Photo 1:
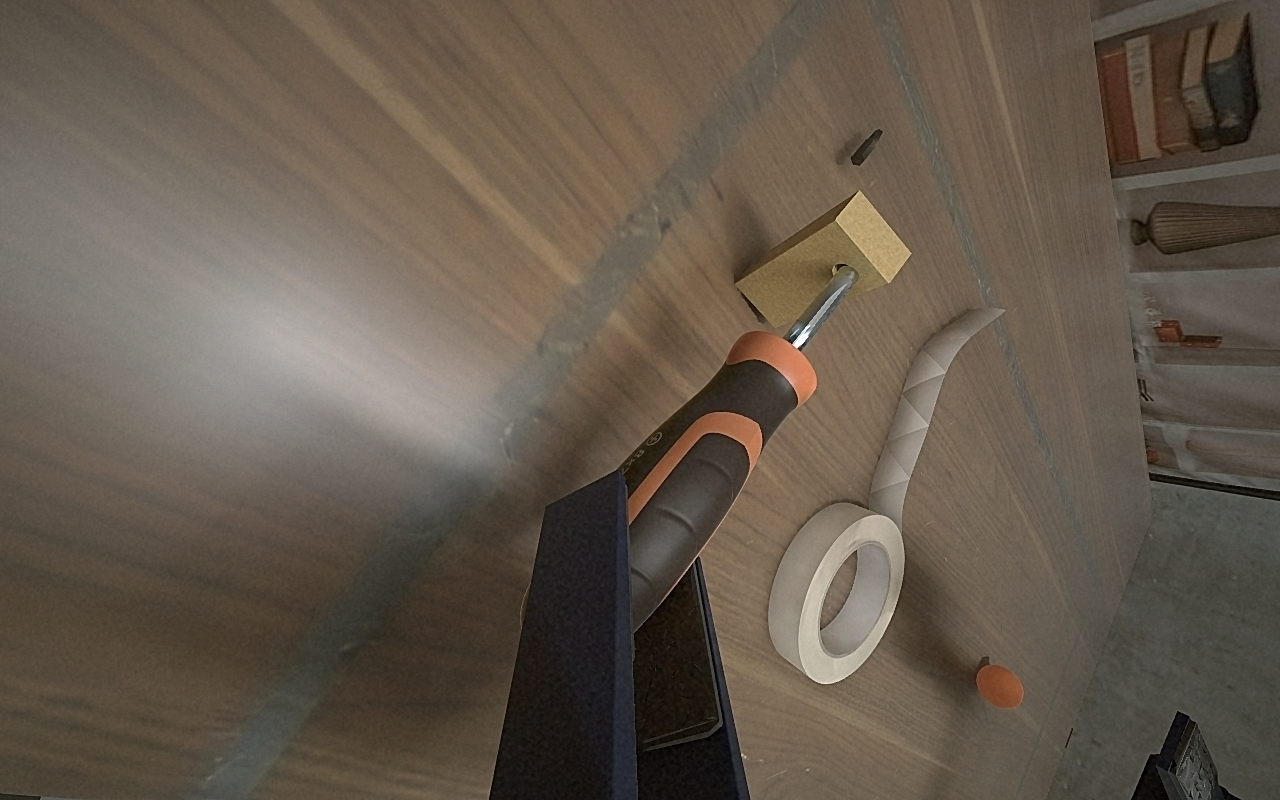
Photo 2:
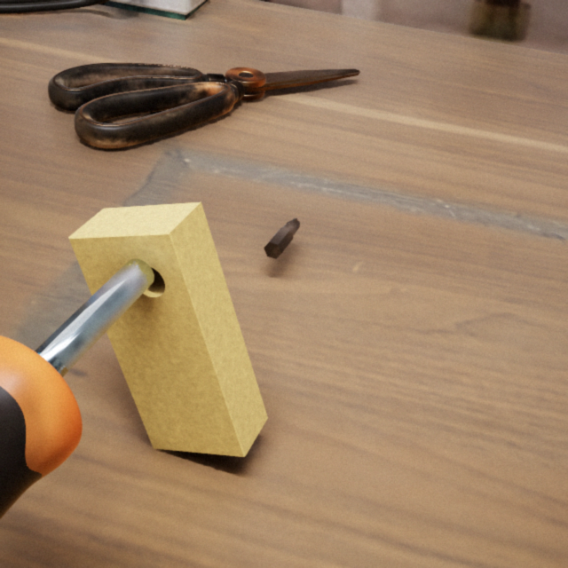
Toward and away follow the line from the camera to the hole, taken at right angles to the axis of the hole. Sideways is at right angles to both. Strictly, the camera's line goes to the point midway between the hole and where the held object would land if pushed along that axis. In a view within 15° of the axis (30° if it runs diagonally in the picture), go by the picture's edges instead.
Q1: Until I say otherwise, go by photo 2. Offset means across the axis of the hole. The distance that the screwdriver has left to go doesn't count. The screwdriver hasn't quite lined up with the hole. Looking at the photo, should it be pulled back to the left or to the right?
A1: It should be pulled back to the right.
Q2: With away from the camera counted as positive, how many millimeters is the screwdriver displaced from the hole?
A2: -2.5 mm
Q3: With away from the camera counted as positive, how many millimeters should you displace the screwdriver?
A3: 2.5 mm
